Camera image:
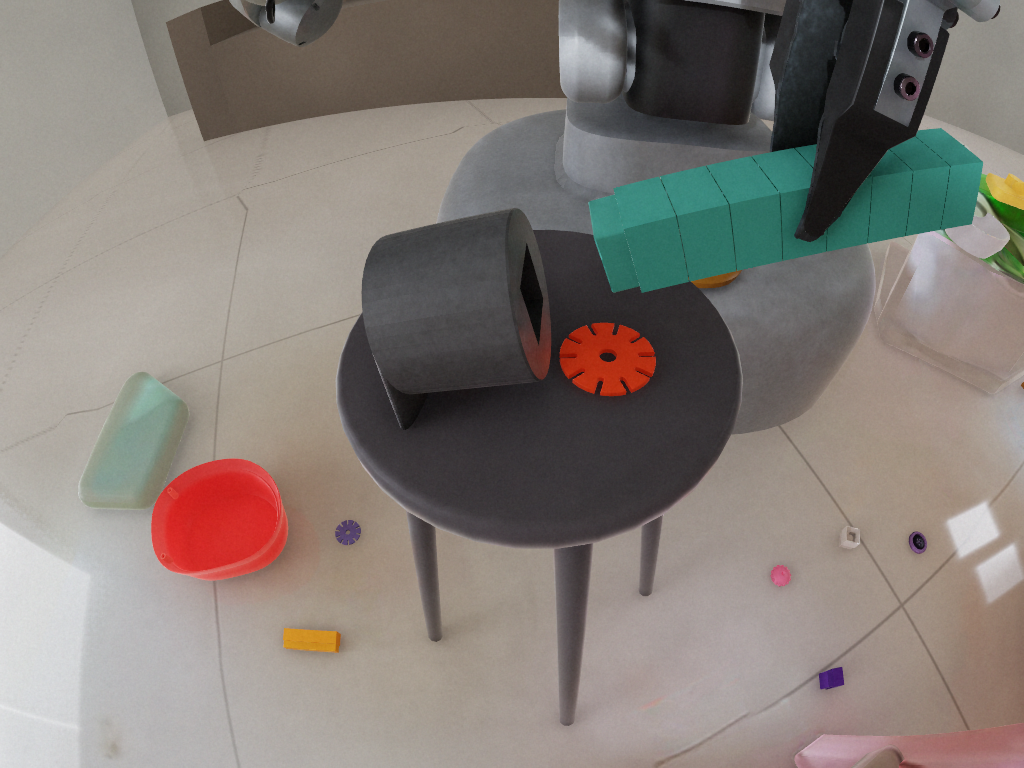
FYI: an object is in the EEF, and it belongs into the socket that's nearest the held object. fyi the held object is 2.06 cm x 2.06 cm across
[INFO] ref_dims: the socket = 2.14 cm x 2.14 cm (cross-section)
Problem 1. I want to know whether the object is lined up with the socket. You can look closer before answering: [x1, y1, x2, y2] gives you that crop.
[430, 0, 940, 510]
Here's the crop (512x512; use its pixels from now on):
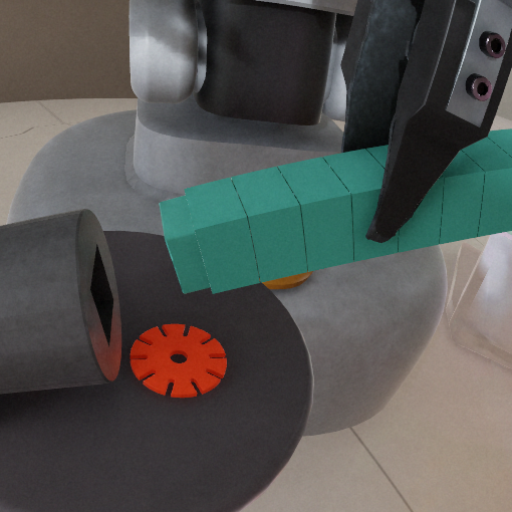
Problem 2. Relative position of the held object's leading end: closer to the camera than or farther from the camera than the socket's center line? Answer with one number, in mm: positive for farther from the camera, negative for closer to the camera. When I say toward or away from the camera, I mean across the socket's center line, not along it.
-5.3
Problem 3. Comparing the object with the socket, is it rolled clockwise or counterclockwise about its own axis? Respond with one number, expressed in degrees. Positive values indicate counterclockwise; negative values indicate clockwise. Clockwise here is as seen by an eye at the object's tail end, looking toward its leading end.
2
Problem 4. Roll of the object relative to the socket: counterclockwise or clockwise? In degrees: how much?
counterclockwise, 2 deg
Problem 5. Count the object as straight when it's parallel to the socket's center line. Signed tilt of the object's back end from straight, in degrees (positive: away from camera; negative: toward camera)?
-2°
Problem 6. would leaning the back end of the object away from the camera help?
yes
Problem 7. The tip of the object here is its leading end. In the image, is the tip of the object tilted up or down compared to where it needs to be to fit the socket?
down
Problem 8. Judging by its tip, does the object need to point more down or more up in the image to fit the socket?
up
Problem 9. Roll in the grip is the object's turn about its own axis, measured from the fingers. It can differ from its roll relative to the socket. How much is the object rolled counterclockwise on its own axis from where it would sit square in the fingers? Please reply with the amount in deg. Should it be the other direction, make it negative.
7
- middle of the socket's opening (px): (103,295)
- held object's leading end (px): (171,247)
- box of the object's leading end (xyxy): [158, 201, 183, 295]
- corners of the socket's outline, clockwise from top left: (96,243), (113,299), (109,348), (90,289)
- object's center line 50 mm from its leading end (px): (351,205)
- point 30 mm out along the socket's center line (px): (209,281)
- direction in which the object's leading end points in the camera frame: [-0.93, 0.21, 0.31]
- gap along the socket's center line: 21.0 mm
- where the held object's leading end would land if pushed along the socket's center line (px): (93,258)
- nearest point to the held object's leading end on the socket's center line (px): (177,285)
